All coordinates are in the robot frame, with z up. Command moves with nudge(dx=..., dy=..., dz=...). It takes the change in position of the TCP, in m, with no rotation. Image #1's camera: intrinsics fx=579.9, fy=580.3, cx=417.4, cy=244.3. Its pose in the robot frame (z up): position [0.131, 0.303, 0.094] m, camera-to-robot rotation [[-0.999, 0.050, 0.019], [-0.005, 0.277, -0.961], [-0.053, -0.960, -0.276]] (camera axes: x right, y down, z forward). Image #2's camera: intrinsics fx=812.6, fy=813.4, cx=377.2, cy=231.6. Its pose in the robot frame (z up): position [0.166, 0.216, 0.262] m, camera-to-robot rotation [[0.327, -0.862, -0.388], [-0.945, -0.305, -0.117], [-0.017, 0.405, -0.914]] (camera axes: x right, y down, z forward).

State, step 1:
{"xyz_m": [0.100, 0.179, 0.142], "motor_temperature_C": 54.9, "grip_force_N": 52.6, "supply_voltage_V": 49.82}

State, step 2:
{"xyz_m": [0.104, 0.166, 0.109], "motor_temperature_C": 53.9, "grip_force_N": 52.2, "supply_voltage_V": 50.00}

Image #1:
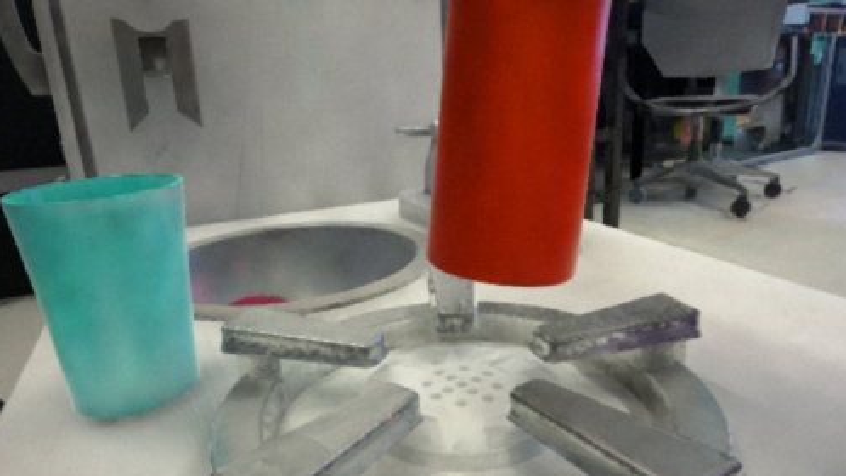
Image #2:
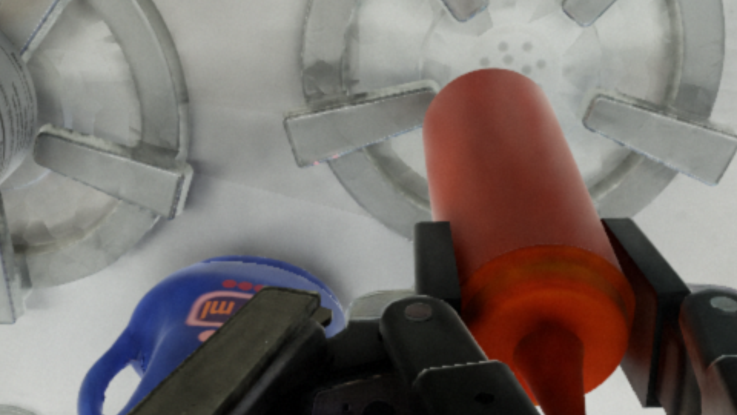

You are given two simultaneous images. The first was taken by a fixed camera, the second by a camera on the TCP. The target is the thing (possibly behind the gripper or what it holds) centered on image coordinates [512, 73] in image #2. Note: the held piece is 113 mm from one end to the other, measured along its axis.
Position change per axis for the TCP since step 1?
[0.004, -0.013, -0.033]
